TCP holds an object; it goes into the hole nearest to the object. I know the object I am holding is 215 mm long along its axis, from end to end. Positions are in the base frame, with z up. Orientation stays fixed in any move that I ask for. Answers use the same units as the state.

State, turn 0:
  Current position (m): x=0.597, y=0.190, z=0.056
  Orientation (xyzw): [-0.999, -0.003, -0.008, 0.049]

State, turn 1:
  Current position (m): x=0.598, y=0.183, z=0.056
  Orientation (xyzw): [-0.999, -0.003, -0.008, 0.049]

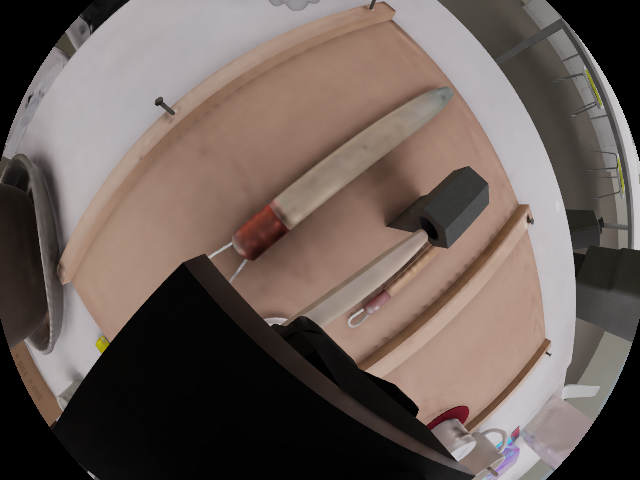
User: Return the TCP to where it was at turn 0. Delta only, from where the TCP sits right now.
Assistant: x=-0.001, y=0.007, z=0.000
